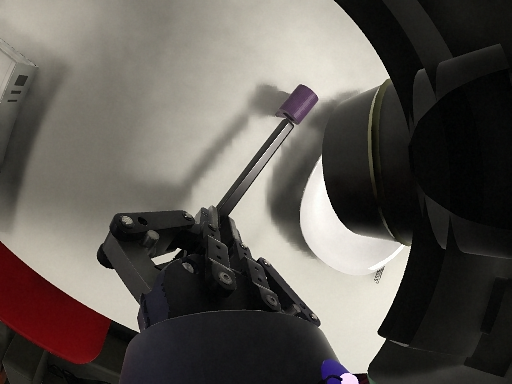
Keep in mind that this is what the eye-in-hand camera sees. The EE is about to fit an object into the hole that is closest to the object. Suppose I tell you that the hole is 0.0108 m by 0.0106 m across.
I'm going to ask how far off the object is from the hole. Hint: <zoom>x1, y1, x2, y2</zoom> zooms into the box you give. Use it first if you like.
<zoom>230, 80, 330, 180</zoom>
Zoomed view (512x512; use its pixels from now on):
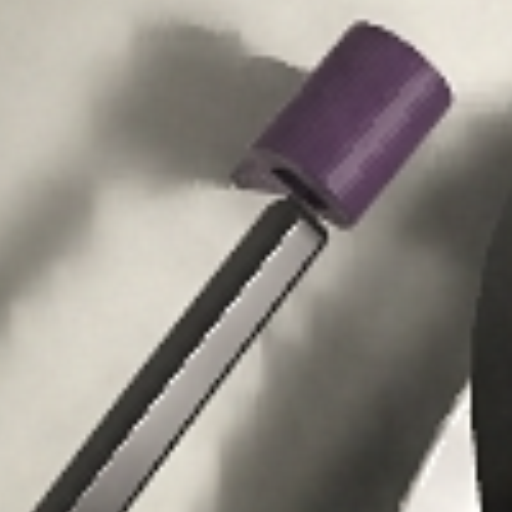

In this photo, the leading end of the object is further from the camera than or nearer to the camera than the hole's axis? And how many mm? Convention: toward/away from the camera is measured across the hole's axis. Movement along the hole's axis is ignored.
Hard to tell from this view: probably between 13.0 mm nearer and 3.0 mm further. I'd look again from closer, or from another side.

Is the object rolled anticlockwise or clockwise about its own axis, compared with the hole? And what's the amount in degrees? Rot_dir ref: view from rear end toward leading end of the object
Can't tell exactly from this view: somewhere between 17 deg clockwise and 23 deg anticlockwise. A closer look or another angle would help.

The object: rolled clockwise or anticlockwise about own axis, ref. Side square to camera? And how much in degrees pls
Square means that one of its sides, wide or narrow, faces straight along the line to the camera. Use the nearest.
Can't tell exactly from this view: somewhere between 48 deg clockwise and 8 deg clockwise. I'd look again from closer, or from another side.
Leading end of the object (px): (307, 211)
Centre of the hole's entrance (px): (300, 188)
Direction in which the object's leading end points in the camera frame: [0.61, -0.79, -0.06]

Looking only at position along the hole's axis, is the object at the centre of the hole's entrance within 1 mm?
No
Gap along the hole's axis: 4.1 mm
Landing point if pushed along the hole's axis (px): (322, 192)
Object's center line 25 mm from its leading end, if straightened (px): (212, 328)
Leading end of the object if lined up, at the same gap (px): (285, 206)
